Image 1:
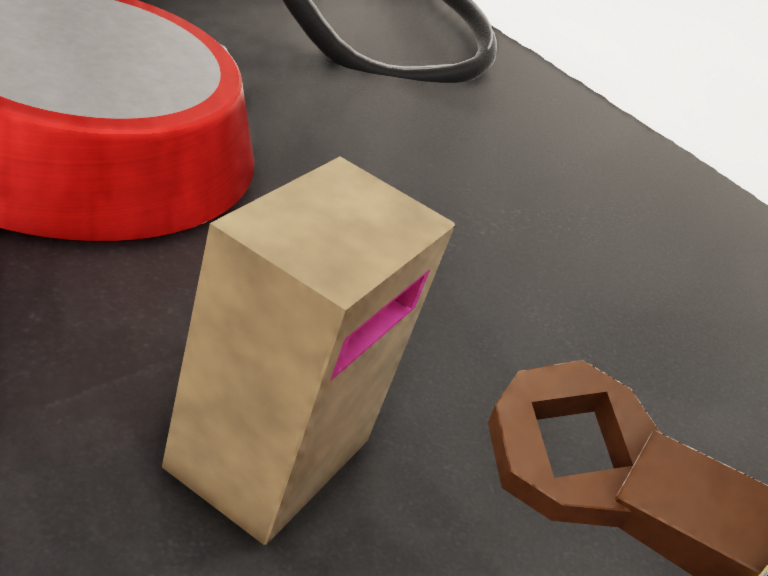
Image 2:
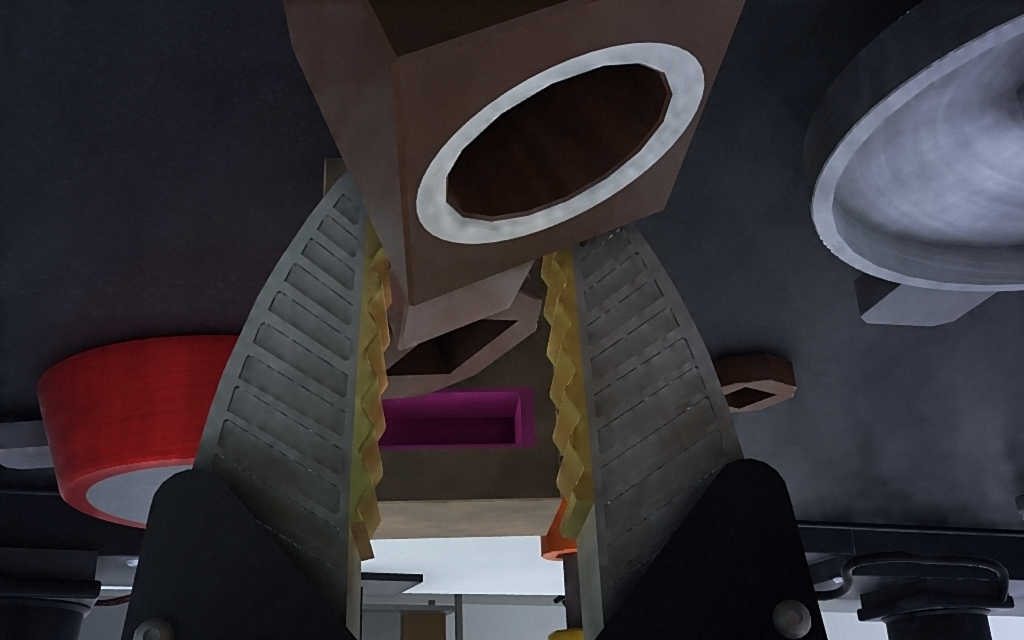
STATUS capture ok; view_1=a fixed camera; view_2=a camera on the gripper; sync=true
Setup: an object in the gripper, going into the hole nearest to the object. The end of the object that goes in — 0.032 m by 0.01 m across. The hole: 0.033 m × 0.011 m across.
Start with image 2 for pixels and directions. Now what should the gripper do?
Roll the object 22 degrees clockwise, as seen from its tail end. Then guide it straight in.
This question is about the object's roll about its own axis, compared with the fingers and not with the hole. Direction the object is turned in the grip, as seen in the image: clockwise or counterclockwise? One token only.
counterclockwise
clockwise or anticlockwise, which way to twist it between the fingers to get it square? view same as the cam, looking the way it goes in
clockwise
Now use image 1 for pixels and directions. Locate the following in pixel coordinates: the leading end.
x=502, y=397
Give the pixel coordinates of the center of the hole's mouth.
x=383, y=321
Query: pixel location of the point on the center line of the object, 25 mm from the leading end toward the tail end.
x=604, y=461
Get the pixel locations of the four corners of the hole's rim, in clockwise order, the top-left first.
x=350, y=336, x=424, y=275, x=410, y=309, x=337, y=373
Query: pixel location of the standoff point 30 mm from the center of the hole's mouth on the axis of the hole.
x=494, y=393
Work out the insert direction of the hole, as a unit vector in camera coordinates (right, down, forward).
[-0.82, -0.51, 0.28]
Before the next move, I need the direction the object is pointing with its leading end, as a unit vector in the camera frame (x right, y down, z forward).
[-0.82, -0.50, 0.27]
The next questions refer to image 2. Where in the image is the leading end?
x=437, y=361
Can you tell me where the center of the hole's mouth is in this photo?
x=439, y=418
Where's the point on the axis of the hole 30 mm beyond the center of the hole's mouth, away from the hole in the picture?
x=440, y=366
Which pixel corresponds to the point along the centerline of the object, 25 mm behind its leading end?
x=437, y=303
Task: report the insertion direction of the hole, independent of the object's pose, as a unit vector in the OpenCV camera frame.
[-0.07, 0.39, 0.92]
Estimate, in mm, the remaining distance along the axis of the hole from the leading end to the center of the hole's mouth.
32 mm
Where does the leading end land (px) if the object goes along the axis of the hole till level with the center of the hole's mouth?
x=437, y=417
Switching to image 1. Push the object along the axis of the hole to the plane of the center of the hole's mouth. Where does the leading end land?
x=384, y=321
